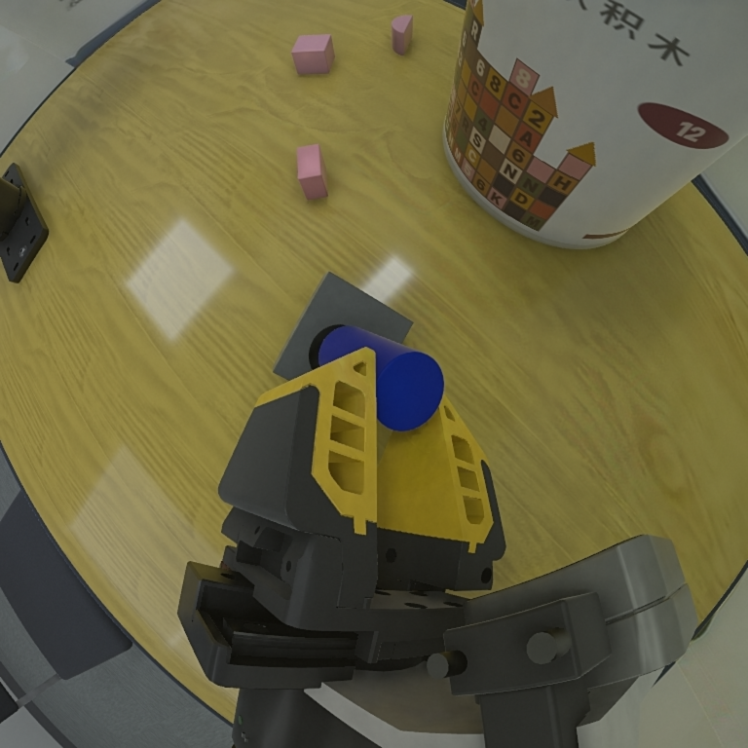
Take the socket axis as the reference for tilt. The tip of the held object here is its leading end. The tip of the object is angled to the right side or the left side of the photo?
It is angled to the left side.
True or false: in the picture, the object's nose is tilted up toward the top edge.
True
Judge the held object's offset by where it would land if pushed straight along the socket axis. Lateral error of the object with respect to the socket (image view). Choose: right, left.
Right
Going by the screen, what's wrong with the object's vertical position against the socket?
It's high
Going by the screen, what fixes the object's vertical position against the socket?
Bring it lower
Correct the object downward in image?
Yes
